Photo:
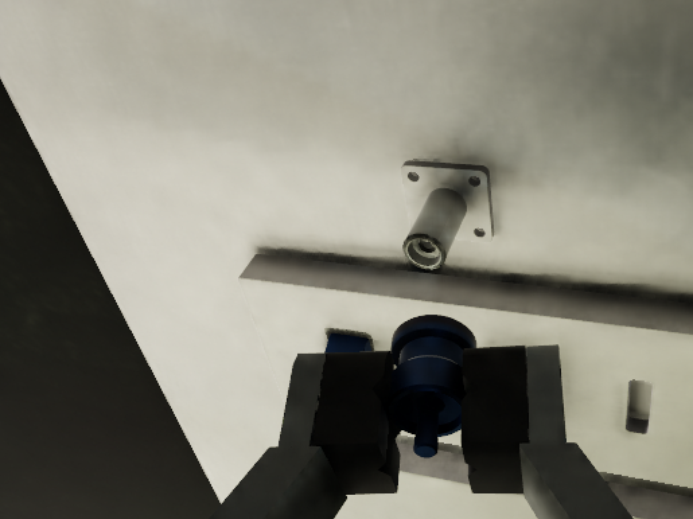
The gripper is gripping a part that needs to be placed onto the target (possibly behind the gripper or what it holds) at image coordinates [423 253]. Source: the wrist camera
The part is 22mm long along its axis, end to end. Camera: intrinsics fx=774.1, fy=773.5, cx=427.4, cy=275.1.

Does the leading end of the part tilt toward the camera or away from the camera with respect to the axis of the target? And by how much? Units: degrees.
away, 4°
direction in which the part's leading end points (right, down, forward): [0.07, -0.67, 0.74]
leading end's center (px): [434, 342]
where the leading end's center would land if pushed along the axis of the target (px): [463, 271]
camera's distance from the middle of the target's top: 14.3 cm
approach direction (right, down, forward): [0.30, -0.65, 0.70]
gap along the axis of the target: 1.9 cm
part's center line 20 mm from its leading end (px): [426, 441]
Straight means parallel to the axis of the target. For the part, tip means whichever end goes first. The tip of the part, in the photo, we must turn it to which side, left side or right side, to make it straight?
right
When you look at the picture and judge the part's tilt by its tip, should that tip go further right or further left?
The tip should go further right.
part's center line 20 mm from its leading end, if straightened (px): [395, 437]
